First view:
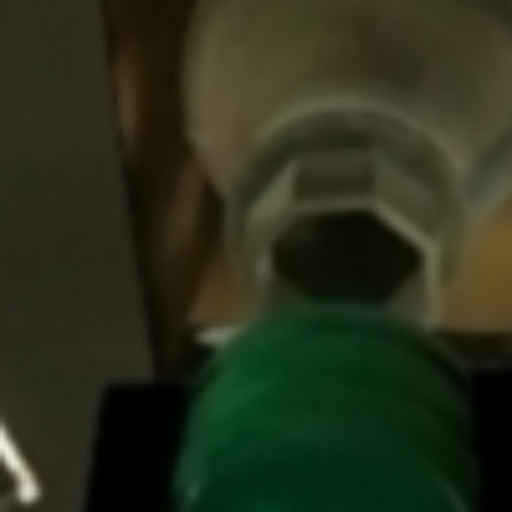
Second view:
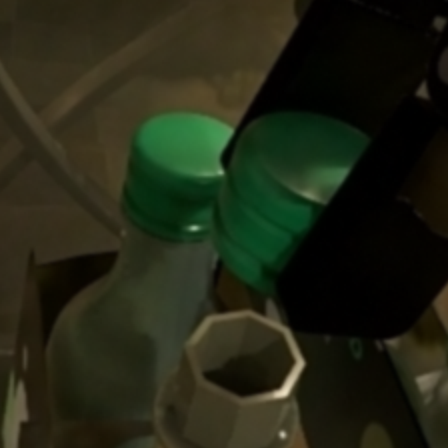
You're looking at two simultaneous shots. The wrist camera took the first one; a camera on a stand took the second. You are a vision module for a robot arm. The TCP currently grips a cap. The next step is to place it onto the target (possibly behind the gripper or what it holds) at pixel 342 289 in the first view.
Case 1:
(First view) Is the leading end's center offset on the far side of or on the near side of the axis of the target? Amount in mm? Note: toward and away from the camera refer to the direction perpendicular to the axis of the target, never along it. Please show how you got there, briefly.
The first view: leading end at (337, 431), target at (342, 289)
The second view: leading end at (289, 243), target at (245, 354)
Let g be the gap along the axis, d the offset away from the first view's camera, and s the offset to the right in the first view
s ≈ 0.5 mm
In the first view it looks 11.9 mm out along the axis: 0.41 g + 0.91 d = 11.9
In the second view it looks 17.5 mm out along the axis: 0.66 g + 0.28 d + 0.7 s = 17.5
Solving: g = 25.3 mm, d = 1.7 mm
Final answer: far side, 1.7 mm
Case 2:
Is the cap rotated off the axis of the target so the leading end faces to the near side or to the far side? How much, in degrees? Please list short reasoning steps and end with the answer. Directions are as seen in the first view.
Leading end at (337, 431)
10 mm back along its center line: (333, 500)
If it were straight, that would be at (332, 493)
The difference has a component of 7.5 px to the far side
At about 10.82 px/mm, that's 7.5 / 10.82 = 0.7 mm
Its rear end leans asin(0.7 / 10) = 4° that way, so its leading end points to the near side
Final answer: near side, 4°
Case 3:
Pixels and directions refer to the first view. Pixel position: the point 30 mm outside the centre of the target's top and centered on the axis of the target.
(330, 442)
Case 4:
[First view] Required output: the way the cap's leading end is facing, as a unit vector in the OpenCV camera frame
[0.07, -0.61, 0.79]
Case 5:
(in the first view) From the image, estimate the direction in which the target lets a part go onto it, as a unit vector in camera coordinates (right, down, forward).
[0.08, -0.55, 0.83]
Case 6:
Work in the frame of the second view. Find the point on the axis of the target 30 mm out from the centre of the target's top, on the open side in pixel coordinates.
(287, 222)
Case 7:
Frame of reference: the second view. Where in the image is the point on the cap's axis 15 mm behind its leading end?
(320, 168)
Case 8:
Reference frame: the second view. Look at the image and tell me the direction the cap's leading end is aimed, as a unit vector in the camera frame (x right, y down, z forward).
[-0.36, 0.80, 0.48]
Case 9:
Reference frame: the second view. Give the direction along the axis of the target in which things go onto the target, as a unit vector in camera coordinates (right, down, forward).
[-0.30, 0.80, 0.51]
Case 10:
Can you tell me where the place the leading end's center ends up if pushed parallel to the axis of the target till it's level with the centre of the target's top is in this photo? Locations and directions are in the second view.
(254, 351)
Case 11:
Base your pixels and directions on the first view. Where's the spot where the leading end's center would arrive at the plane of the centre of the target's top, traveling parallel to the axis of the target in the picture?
(347, 304)
